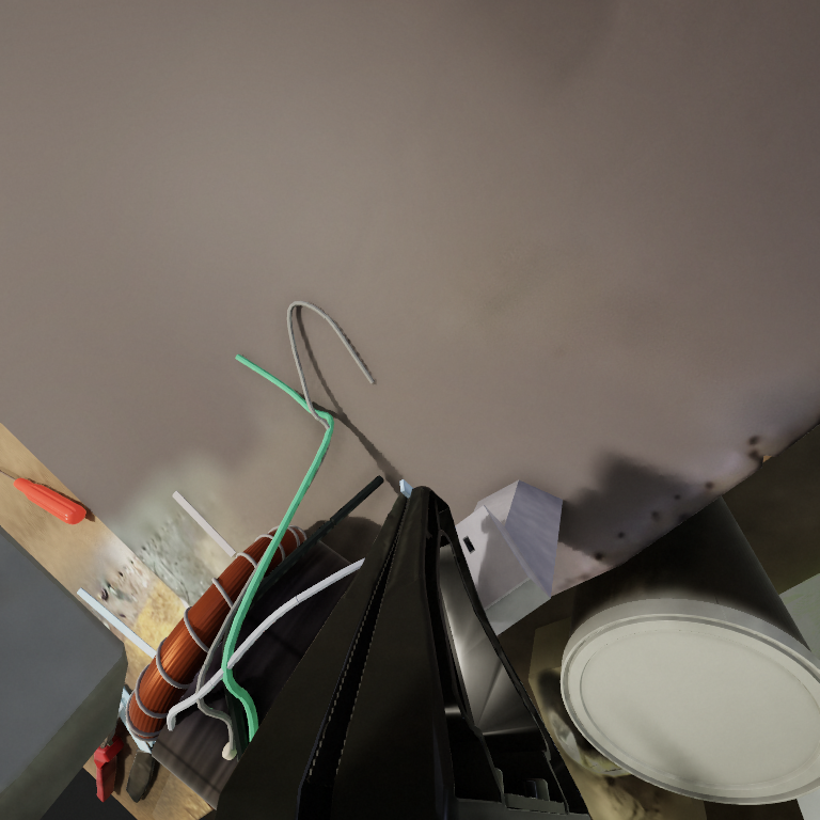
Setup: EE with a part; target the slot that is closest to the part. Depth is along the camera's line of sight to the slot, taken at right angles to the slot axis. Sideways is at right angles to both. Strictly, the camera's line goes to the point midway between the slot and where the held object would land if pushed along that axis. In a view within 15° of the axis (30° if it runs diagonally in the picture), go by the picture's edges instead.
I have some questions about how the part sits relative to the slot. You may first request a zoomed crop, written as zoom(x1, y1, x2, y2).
zoom(410, 480, 520, 590)
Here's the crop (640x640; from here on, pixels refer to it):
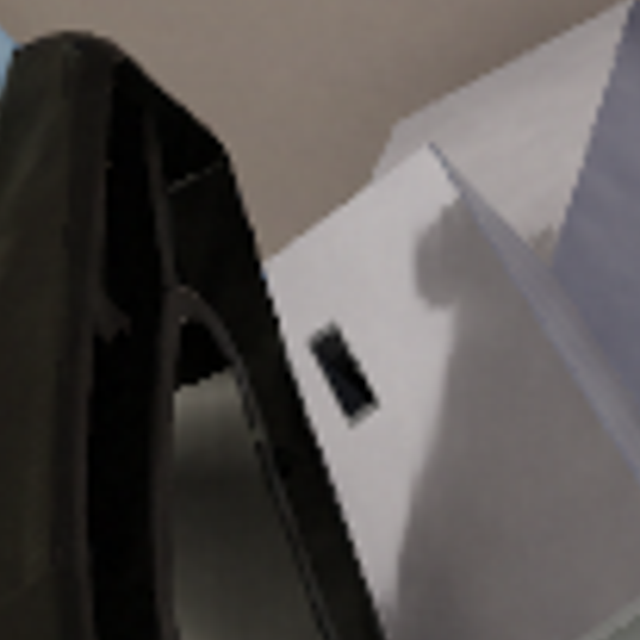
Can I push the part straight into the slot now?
No. Roll the part 12 degrees anticlockwise, as seen from its tail end. Then slide it straight in.
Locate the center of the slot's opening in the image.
(342, 372)
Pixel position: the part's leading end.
(266, 312)
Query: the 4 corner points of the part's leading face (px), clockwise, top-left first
(248, 280), (266, 271), (284, 345), (265, 354)
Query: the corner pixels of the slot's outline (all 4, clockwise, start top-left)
(311, 346), (336, 328), (375, 399), (348, 418)
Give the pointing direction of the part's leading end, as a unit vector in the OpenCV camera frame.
[0.54, 0.60, 0.59]
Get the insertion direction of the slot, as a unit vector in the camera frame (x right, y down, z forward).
[0.54, 0.60, 0.58]
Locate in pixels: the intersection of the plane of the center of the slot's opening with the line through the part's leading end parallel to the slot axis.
(342, 380)
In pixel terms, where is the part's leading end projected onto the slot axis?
(267, 304)
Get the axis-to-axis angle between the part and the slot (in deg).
0
